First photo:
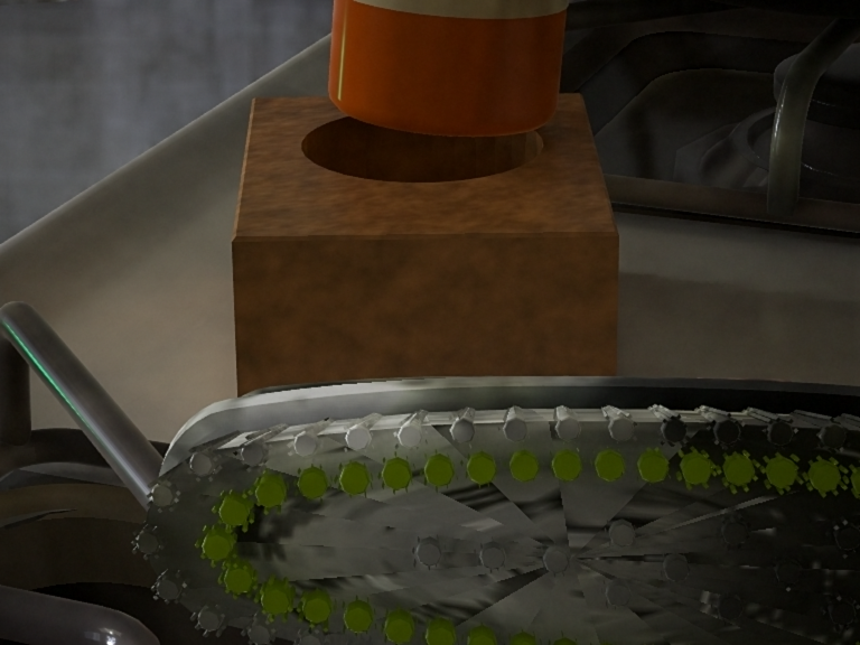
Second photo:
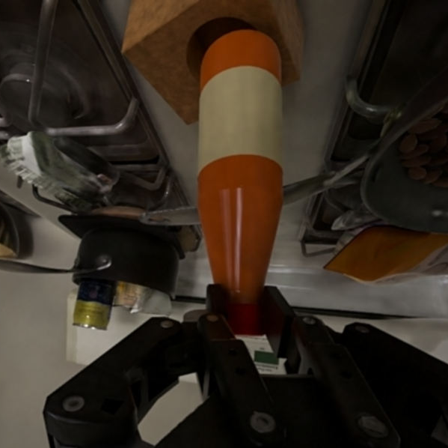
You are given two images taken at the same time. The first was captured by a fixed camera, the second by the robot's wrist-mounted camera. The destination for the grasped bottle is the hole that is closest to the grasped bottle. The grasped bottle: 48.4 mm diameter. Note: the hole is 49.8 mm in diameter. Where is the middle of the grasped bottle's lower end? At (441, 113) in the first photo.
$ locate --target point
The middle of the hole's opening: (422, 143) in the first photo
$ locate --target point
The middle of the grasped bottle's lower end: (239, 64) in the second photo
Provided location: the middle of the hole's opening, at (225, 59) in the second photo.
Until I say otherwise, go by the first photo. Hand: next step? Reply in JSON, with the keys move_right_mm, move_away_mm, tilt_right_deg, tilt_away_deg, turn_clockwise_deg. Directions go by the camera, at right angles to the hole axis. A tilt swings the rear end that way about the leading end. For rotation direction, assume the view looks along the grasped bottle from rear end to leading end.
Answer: {"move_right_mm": -4.1, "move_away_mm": -8.2, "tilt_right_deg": -5, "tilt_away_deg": -4, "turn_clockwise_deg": 0}
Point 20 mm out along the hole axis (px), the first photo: (421, 49)
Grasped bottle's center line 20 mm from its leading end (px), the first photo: (448, 18)
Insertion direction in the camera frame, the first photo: [0.01, 0.93, 0.37]
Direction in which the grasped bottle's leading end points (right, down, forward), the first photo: [-0.07, 0.95, 0.30]
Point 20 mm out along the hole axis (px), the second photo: (222, 87)
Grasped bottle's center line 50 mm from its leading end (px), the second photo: (239, 139)
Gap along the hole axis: 4.0 mm
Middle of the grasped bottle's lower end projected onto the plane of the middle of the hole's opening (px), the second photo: (240, 59)
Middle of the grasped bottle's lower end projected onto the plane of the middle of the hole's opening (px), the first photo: (441, 131)
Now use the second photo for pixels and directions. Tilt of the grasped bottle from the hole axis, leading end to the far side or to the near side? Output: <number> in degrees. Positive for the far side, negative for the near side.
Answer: -2
